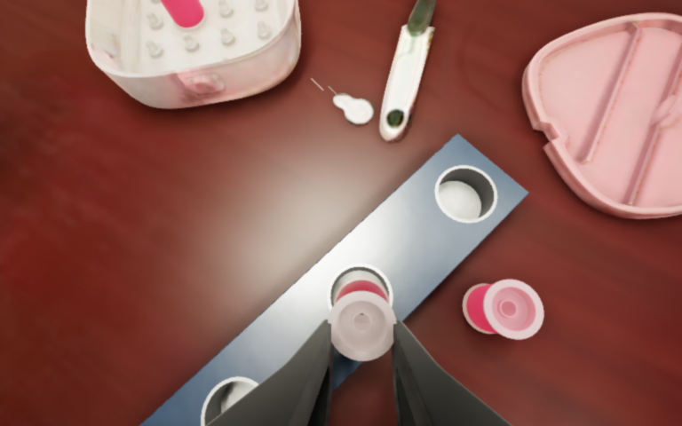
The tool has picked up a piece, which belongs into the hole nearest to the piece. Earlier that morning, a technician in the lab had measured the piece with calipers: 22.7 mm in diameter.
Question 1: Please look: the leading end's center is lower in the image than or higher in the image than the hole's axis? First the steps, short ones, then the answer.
Leading end at x=361, y=303, hole at x=359, y=296
Gap along the axis ≈ 5.6 mm
Pushed straight in, it lands at x=361, y=303
Its miss has a component of 7.2 px down in the image
Scale that way ≈ 2.41 px/mm
Offset = 7.2 / 2.41 = 3.0 mm
Answer: lower
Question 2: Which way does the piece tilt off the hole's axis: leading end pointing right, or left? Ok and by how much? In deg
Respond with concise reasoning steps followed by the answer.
Leading end at x=361, y=303
20 mm back along its center line: x=361, y=318
If it were straight, that would be at x=362, y=302
The difference has a component of 0.8 px left
At about 2.86 px/mm, that's 0.8 / 2.86 = 0.3 mm
Its top leans asin(0.3 / 20) = 1° that way, so its leading end points right
Answer: right, 1°
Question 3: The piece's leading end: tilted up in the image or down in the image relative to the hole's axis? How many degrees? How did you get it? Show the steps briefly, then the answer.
Leading end at x=361, y=303
20 mm back along its center line: x=361, y=318
If it were straight, that would be at x=362, y=302
The difference has a component of 16.1 px down in the image
At about 2.99 px/mm, that's 16.1 / 2.99 = 5.4 mm
Its top leans asin(5.4 / 20) = 16° that way, so its leading end points up in the image
Answer: up, 16°
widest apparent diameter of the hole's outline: 61 px
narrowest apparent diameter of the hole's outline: 59 px
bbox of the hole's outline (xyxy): [330, 266, 389, 327]
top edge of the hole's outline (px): x=359, y=266
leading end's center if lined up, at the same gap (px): x=359, y=295
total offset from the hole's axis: 3.1 mm
